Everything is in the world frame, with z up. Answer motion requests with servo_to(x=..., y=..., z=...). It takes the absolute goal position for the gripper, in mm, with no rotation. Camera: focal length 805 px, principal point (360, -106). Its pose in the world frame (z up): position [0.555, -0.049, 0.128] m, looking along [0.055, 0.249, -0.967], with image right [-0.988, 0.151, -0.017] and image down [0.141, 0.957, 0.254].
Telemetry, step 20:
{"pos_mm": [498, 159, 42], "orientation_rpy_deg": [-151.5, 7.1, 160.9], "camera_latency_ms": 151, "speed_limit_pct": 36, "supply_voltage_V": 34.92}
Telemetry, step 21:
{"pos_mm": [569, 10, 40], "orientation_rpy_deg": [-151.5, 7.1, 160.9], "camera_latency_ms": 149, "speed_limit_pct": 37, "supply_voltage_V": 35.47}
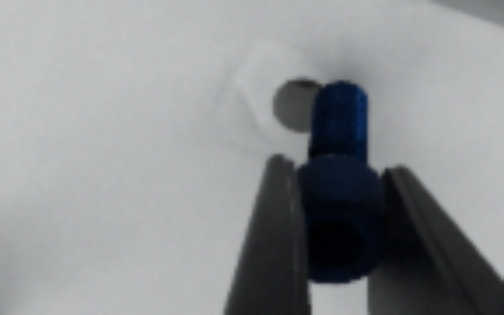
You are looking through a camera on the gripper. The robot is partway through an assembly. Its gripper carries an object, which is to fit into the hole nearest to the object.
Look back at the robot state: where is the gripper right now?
[569, 10, 40]

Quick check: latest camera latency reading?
149 ms

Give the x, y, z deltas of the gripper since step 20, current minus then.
[71, -149, -2]
